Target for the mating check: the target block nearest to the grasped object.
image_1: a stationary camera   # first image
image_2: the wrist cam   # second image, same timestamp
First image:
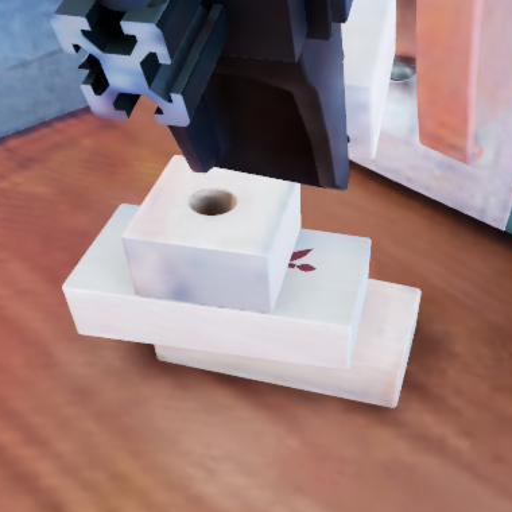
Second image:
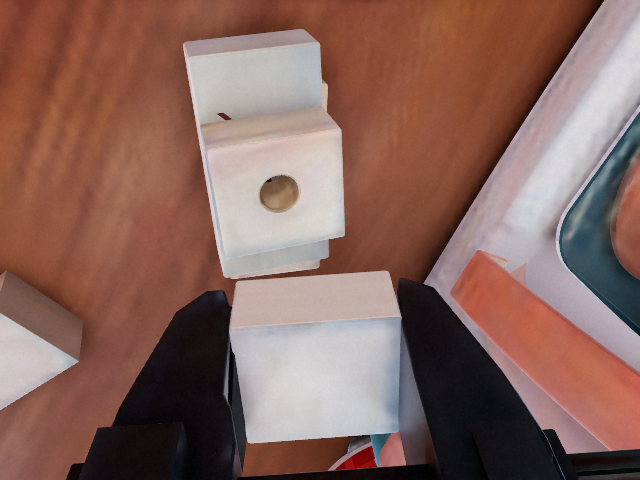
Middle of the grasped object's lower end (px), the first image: (305, 93)
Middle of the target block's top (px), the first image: (217, 201)
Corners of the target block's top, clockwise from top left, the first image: (173, 153), (301, 171), (269, 256), (118, 236)
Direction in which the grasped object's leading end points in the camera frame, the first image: [-0.04, 0.56, 0.82]
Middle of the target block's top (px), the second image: (281, 196)
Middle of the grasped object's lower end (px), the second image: (316, 332)
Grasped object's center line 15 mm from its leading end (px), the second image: (319, 383)
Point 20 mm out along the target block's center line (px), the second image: (302, 241)
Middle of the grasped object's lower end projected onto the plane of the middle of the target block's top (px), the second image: (287, 262)
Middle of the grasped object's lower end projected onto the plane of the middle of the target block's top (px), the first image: (306, 213)
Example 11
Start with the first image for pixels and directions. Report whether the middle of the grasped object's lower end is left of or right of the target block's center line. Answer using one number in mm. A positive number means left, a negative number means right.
-17.9
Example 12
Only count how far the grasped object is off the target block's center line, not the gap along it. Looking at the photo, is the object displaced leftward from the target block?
No
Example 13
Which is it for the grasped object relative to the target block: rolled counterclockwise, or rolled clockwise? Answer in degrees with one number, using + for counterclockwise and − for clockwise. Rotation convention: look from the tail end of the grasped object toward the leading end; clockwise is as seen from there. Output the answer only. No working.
-0.6
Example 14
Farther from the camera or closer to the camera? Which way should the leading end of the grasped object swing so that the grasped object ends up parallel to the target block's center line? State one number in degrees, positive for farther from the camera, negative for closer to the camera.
-11.4
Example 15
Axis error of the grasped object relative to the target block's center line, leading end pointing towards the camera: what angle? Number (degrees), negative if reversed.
-11.4
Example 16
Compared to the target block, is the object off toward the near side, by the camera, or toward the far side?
Toward the near side, 5.2 mm.
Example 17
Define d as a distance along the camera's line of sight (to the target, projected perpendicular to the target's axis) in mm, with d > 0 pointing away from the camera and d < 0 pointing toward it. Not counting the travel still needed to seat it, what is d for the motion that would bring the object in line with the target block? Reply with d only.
5.2
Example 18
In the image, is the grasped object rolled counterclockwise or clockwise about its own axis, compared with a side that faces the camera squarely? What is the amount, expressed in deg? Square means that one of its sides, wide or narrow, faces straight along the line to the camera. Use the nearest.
Clockwise, 15.7 deg
